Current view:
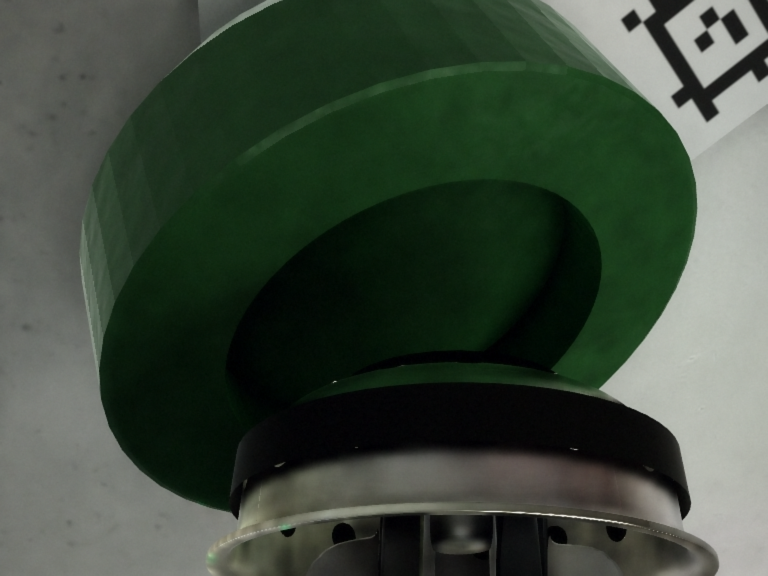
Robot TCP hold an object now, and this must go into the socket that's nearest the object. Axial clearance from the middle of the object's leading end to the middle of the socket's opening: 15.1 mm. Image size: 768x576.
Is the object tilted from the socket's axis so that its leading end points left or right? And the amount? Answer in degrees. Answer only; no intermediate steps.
Right, 24°

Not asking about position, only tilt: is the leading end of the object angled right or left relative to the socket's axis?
Right

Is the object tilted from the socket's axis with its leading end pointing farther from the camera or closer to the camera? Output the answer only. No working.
Closer

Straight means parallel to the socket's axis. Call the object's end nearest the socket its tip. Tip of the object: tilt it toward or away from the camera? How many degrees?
Away, 7°

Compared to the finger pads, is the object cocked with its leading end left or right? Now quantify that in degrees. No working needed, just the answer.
0°
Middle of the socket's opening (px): x=422, y=340
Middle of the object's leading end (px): x=453, y=400
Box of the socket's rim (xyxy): [225, 179, 601, 462]
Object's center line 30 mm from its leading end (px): x=456, y=569
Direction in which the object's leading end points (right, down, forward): [0.02, -0.87, 0.50]
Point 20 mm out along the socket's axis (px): x=463, y=420
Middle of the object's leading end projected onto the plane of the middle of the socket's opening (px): x=422, y=340
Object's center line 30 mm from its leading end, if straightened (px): x=526, y=543
